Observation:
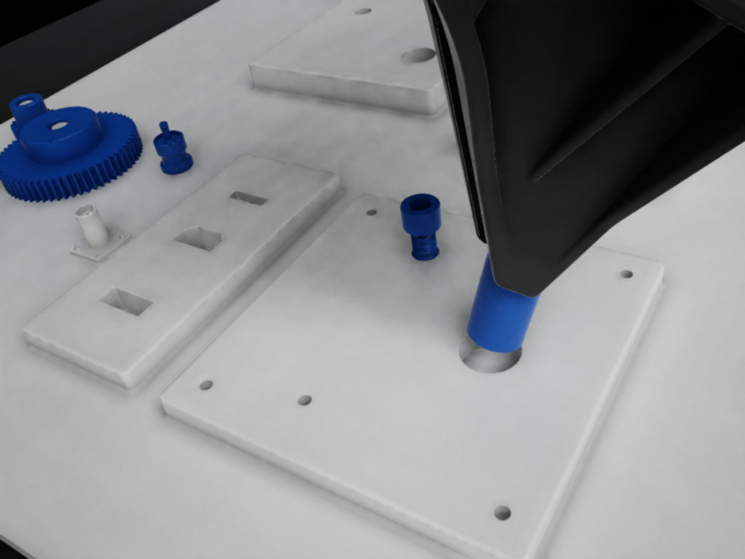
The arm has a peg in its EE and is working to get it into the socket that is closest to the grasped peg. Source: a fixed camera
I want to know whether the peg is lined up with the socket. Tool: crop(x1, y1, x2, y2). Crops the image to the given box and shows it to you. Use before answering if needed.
crop(420, 260, 550, 390)
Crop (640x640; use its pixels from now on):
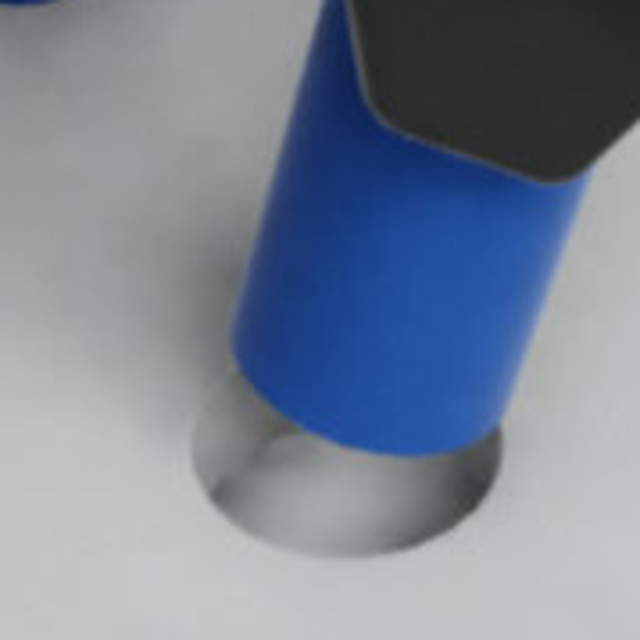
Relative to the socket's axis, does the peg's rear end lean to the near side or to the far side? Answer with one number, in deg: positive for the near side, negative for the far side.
-2
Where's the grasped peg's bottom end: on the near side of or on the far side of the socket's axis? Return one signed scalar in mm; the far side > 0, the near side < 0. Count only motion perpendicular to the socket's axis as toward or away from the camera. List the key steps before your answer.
Bottom at (369, 360), socket at (345, 442)
Gap along the axis ≈ 5.4 mm
Pushed straight in, it lands at (371, 428)
Its miss has a component of 12.7 px to the far side
Scale that way ≈ 12.66 px/mm
Offset = 12.7 / 12.66 = 1.0 mm
So: 1.0
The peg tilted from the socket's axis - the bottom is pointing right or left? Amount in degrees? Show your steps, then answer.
Bottom at (369, 360)
10 mm back along its center line: (413, 226)
If it were straight, that would be at (364, 227)
The difference has a component of 48.4 px right
At about 18.79 px/mm, that's 48.4 / 18.79 = 2.6 mm
Its rear end leans asin(2.6 / 10) = 15° that way, so its bottom points left
So: left, 15°
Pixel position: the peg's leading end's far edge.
(363, 266)
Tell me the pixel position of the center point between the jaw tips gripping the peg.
(414, 37)
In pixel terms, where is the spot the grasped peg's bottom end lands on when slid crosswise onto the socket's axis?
(342, 373)
